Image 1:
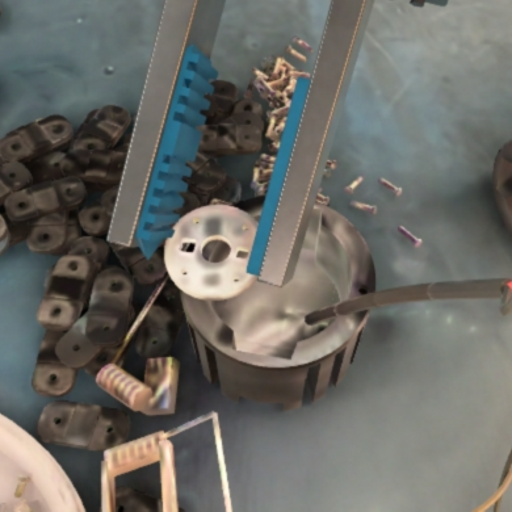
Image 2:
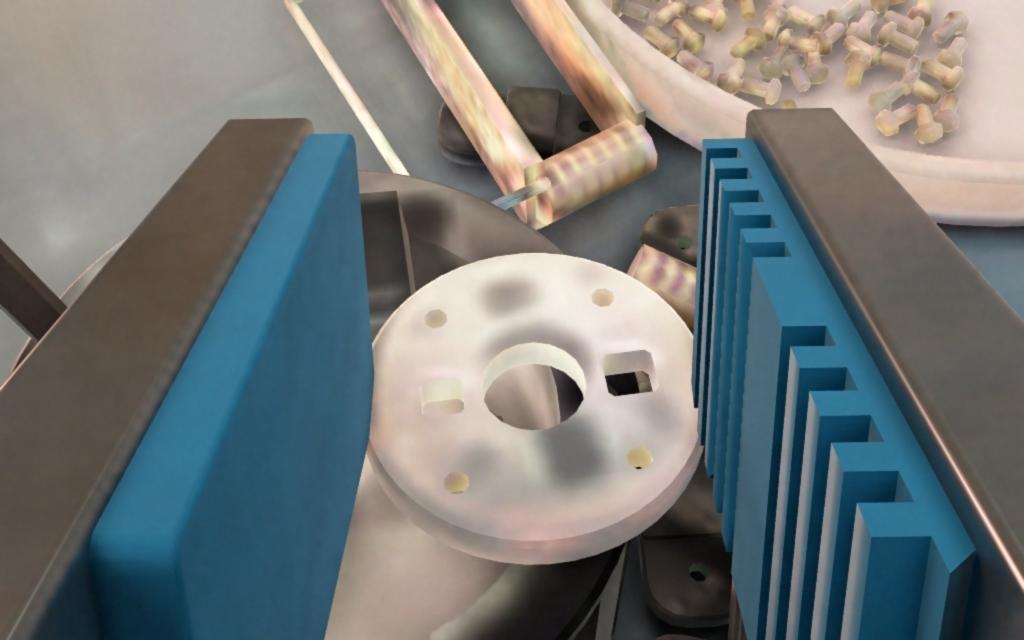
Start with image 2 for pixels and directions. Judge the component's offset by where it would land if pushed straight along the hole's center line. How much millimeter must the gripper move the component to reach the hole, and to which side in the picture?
16.7 mm to the left
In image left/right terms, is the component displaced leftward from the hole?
No
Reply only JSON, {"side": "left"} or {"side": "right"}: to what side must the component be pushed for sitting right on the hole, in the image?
{"side": "left"}
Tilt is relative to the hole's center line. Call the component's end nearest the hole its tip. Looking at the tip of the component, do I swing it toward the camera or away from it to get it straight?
Away
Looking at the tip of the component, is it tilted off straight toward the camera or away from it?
Toward
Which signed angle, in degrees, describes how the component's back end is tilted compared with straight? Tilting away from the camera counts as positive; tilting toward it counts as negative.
+5°
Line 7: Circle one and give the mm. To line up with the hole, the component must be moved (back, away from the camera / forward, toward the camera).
Back, away from the camera, 3.2 mm
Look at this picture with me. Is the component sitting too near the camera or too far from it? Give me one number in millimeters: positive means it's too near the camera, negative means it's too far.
+3.2 mm
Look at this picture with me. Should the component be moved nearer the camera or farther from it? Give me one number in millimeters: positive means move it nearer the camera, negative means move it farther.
-3.2 mm
